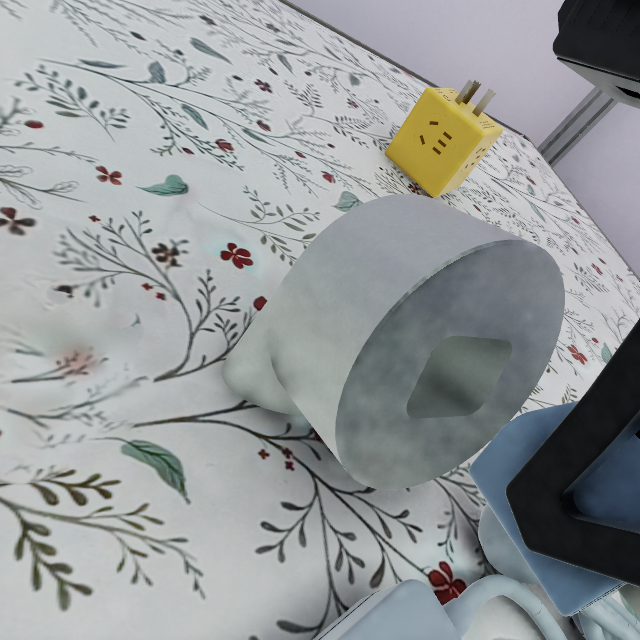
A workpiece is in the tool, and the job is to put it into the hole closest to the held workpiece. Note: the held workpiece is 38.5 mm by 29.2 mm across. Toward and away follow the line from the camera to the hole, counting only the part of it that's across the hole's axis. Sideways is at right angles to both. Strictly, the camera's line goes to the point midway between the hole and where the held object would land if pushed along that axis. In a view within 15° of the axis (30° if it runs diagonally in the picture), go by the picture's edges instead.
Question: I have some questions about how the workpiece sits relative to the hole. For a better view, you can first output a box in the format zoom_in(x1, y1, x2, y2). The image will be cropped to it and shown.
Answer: zoom_in(340, 260, 640, 560)
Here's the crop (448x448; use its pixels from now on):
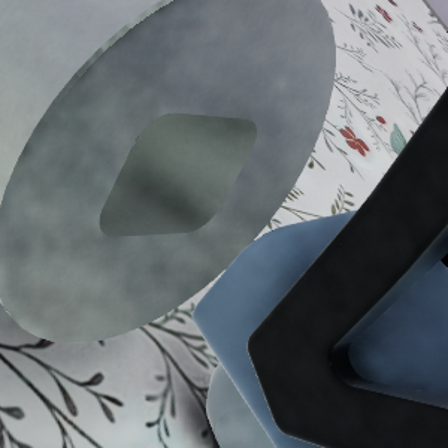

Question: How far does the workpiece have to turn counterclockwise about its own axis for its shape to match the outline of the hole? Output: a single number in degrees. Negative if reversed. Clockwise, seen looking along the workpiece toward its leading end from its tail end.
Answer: -11
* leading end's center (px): (287, 259)
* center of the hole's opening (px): (181, 177)
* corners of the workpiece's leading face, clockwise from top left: (255, 226), (399, 195), (311, 285), (174, 323)
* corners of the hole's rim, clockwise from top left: (149, 110), (267, 121), (207, 231), (88, 238)
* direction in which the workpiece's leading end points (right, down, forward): [-0.38, -0.68, 0.63]
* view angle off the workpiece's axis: 74°
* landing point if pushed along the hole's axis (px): (183, 176)
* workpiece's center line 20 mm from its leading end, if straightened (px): (383, 336)
